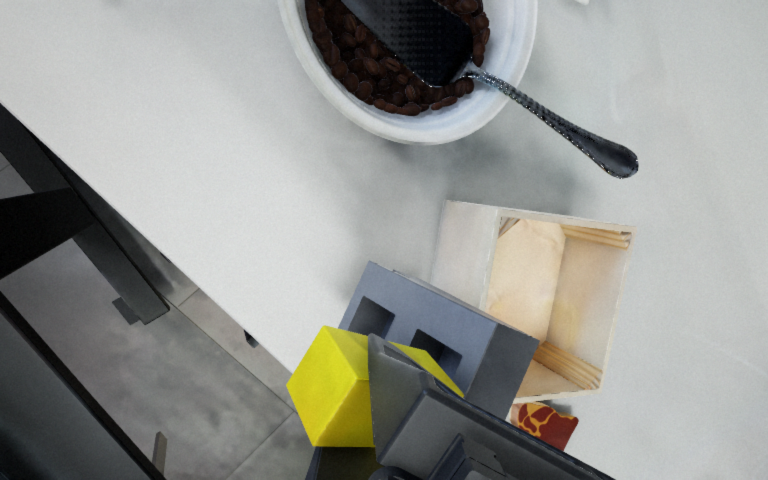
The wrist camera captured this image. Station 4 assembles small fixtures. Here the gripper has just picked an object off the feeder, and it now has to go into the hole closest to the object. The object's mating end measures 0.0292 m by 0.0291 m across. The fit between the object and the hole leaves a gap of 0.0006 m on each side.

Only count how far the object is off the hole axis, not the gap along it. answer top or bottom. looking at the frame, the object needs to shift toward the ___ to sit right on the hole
top

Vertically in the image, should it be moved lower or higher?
Higher

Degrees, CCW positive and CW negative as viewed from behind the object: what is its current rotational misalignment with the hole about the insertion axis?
-13°

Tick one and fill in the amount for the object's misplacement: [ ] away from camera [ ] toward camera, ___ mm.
Toward camera, 6.4 mm
